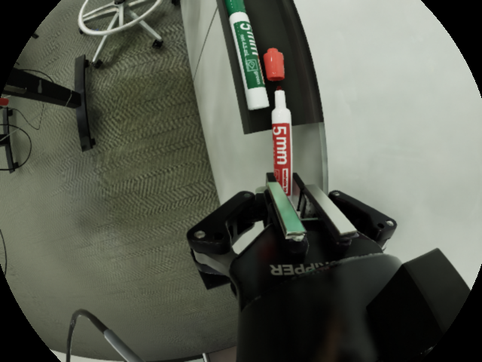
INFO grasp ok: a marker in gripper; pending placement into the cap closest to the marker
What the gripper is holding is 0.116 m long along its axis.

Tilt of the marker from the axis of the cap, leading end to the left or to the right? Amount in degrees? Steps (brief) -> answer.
Leading end at (279, 86)
50 mm back along its center line: (282, 140)
If it were straight, that would be at (282, 140)
The difference has a component of 0.4 px to the left
At about 1.1 px/mm, that's 0.4 / 1.1 = 0.4 mm
Its back end leans asin(0.4 / 50) = 0° that way
Answer: 0°

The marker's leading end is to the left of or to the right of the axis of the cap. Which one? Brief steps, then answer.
Leading end at (279, 86), cap at (275, 78)
Gap along the axis ≈ 6.8 mm
Pushed straight in, it lands at (278, 79)
Its miss has a component of 2.4 px to the right
Scale that way ≈ 1.11 px/mm
Offset = 2.4 / 1.11 = 2.2 mm
Answer: Right
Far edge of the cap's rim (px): (276, 80)
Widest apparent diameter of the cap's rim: 15 px
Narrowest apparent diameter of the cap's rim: 4 px
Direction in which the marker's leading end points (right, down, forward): [-0.06, -0.97, -0.25]
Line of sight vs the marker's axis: 74°
